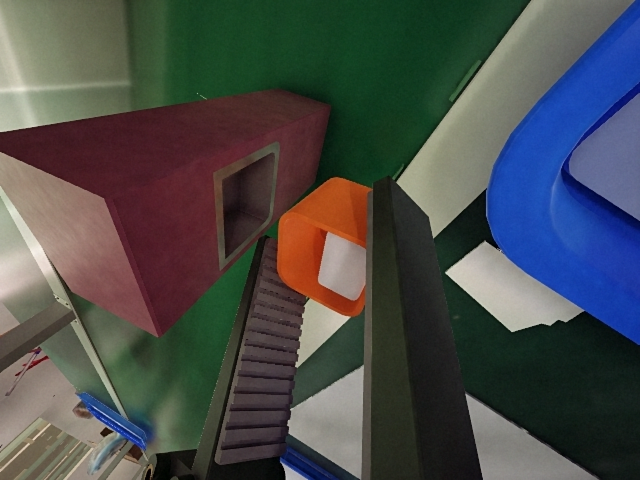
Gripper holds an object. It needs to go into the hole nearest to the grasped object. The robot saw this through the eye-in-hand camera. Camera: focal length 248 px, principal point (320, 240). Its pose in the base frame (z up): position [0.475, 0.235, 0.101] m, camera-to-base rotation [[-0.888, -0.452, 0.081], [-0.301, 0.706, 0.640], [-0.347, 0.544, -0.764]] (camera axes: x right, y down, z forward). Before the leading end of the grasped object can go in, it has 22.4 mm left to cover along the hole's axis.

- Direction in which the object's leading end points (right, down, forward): [-0.87, -0.39, 0.28]
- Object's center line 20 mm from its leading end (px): (350, 245)

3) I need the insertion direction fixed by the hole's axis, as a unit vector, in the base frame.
[0.99, 0.10, 0.00]

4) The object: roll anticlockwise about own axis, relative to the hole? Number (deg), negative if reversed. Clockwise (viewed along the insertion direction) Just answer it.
2

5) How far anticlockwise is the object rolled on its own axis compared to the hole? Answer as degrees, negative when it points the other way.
2

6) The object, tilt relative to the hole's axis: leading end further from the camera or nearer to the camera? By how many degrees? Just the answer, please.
Further, 8°

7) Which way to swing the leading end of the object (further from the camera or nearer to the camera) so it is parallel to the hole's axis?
Nearer
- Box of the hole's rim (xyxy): [221, 150, 275, 259]

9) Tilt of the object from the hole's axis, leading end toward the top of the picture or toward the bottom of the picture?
Up
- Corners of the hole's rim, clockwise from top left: (221, 179), (275, 150), (269, 218), (225, 259)

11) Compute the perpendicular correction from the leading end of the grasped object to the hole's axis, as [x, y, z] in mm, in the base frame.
[0.0, 0.1, -0.2]
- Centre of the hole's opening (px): (251, 203)
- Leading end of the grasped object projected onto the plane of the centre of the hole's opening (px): (250, 203)
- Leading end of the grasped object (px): (302, 224)

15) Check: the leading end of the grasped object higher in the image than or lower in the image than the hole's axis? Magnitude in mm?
Lower, 0.1 mm
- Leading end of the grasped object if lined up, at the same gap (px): (302, 224)
